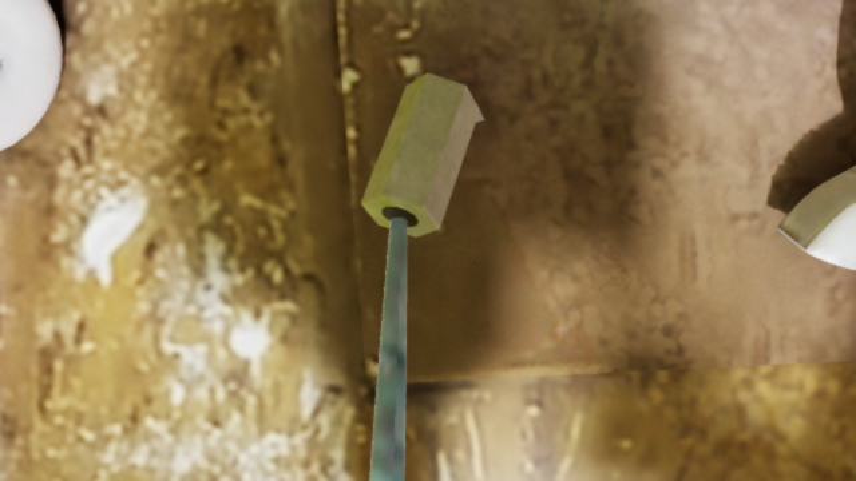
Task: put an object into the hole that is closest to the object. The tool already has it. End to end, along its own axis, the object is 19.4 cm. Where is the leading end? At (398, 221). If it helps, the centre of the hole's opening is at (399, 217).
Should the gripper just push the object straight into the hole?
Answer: Not yet. Tilt the object's back end 15° left and 7° away from the camera, pivoting on its leading end. Shift the object 2 mm away from the camera. Then guide it straight in.
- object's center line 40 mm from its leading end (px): (390, 409)
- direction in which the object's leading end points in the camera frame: [0.02, -0.87, 0.49]
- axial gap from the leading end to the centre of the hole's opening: 2 mm
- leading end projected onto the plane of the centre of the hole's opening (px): (401, 213)
